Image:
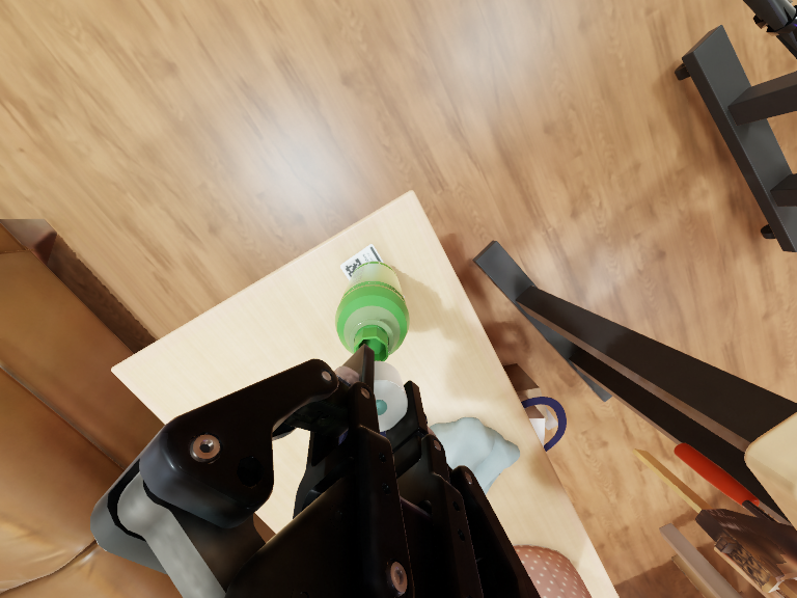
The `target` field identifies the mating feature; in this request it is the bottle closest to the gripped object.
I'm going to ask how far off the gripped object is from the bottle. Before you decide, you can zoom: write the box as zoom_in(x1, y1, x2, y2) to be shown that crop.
zoom_in(320, 290, 450, 420)
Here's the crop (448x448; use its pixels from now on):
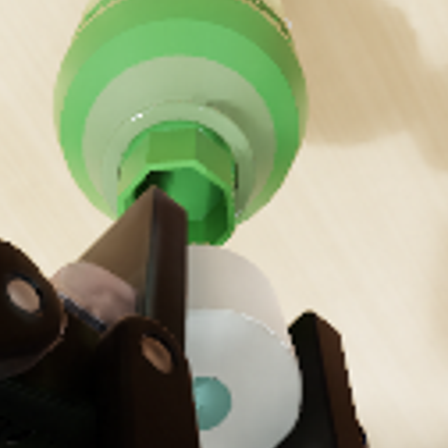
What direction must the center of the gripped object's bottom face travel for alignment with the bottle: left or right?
Left
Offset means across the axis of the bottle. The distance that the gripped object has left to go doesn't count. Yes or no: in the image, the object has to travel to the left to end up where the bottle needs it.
Yes
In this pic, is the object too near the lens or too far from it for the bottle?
Too far
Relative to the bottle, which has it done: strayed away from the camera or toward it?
away
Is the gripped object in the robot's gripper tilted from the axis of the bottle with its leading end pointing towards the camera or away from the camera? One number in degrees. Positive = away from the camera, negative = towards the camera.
+1.2
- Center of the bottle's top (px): (176, 215)
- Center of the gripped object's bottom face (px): (190, 324)
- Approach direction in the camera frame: [-0.07, -0.28, 0.96]
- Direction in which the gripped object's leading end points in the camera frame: [-0.15, -0.26, 0.95]
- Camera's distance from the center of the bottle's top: 19.6 cm
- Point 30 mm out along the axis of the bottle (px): (172, 297)
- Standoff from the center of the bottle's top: 35 mm
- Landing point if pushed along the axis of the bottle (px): (192, 223)
